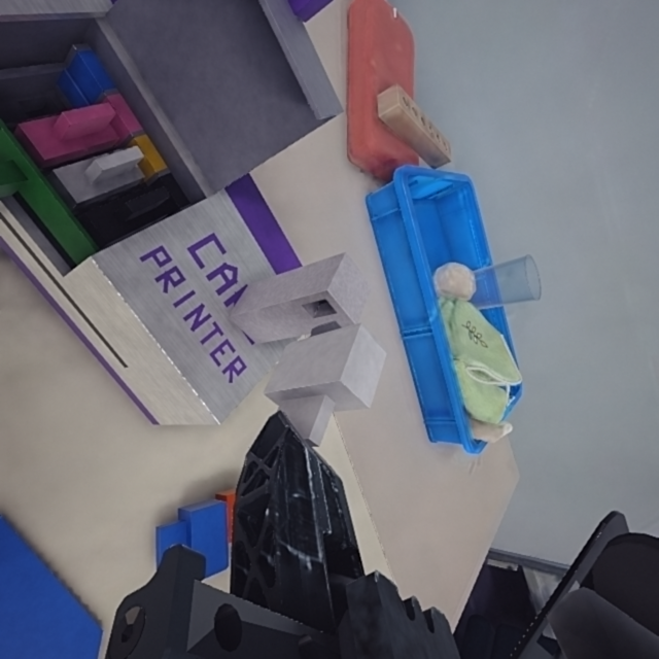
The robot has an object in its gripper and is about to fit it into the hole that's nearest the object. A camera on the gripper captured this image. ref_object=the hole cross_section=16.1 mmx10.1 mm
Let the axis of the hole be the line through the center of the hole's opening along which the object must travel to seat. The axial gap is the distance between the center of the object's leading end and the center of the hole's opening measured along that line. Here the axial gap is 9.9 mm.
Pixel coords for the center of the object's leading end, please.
(329, 326)
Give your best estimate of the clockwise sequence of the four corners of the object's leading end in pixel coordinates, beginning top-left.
(316, 324), (335, 318), (344, 327), (324, 333)
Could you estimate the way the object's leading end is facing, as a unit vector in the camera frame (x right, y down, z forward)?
[0.32, -0.75, 0.57]
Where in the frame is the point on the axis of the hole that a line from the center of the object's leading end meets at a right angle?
(311, 324)
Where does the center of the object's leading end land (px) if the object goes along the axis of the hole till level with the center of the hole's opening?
(336, 310)
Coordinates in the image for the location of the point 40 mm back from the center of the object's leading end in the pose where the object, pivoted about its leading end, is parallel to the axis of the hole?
(296, 400)
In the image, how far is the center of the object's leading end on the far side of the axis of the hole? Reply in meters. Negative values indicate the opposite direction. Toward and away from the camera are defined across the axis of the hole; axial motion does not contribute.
-0.0050
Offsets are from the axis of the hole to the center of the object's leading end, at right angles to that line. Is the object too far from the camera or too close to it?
Too close to the camera, by 5.0 mm.
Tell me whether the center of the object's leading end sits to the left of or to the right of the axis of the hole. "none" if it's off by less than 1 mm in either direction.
right
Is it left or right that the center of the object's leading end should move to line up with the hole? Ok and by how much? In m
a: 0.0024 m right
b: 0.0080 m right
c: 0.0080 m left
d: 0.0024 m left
c
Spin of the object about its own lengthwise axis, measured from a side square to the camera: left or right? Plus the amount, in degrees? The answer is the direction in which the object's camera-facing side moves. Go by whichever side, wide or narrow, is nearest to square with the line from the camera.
right, 35°
